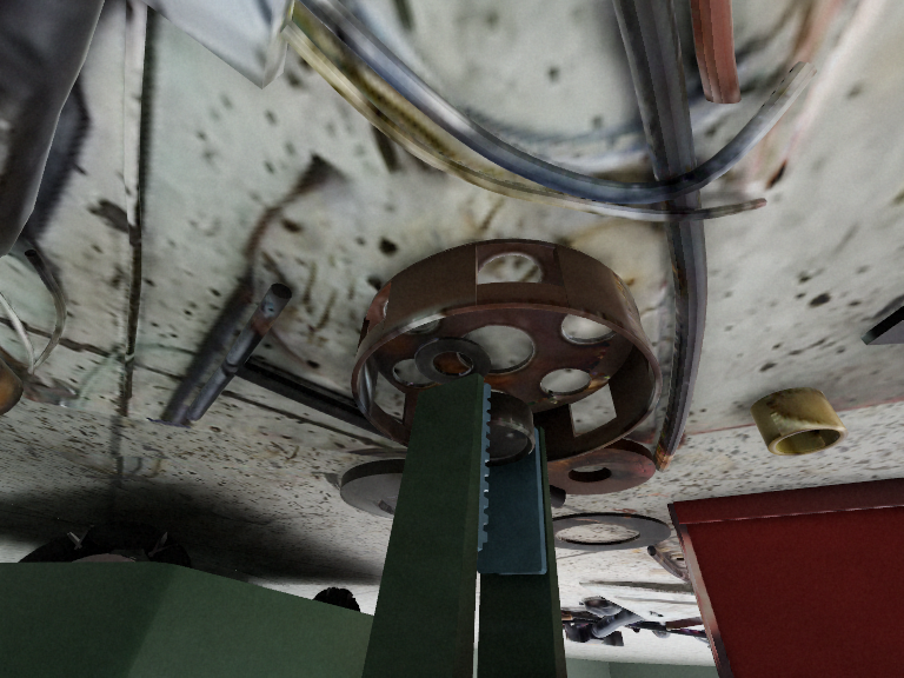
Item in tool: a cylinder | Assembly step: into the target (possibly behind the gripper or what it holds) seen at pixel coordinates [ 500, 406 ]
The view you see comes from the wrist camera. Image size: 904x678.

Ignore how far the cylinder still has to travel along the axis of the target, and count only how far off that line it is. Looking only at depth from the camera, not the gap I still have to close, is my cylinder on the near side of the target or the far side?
It's on the far side.

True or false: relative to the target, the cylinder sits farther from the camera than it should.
True

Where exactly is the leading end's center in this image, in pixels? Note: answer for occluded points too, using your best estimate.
[484, 416]

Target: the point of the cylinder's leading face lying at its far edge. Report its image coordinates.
[485, 437]

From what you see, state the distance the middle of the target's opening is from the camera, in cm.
13.3 cm

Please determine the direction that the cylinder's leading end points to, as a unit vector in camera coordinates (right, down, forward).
[0.05, -0.76, 0.65]

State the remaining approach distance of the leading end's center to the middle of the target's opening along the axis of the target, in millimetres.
1 mm

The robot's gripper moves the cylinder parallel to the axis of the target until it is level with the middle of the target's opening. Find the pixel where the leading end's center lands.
[484, 414]

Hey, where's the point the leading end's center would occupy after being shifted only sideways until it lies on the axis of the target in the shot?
[500, 408]
